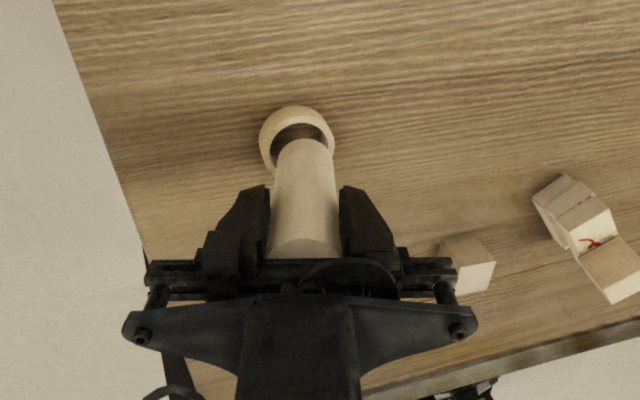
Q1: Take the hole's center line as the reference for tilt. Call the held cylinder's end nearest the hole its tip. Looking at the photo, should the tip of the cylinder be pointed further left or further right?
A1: It should be pointed further left.
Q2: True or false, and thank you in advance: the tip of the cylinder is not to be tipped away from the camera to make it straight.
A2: True
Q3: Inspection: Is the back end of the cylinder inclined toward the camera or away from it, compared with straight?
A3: The back end is inclined 10° toward the camera.
